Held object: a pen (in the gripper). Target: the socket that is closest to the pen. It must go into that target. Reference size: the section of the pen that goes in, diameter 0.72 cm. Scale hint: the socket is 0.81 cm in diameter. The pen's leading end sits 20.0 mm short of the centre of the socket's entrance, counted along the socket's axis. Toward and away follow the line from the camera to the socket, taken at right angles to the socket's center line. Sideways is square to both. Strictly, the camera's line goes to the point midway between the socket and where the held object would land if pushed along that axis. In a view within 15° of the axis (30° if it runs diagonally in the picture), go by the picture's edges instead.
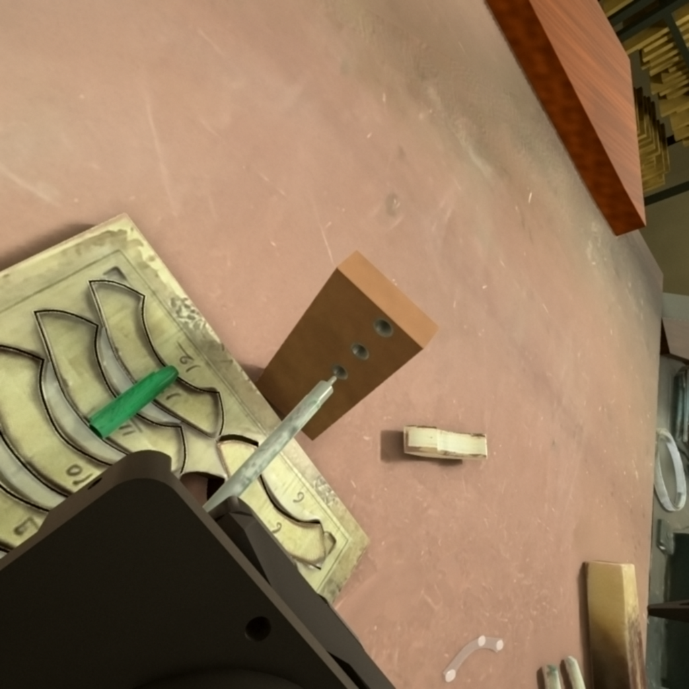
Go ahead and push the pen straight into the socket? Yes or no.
Yes. It's lined up and straight, so guide it straight in.
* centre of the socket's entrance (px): (359, 351)
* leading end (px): (335, 376)
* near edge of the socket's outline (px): (363, 347)
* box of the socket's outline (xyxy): [352, 344, 367, 358]
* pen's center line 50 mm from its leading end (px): (261, 457)
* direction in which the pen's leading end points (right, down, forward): [0.55, -0.57, 0.61]
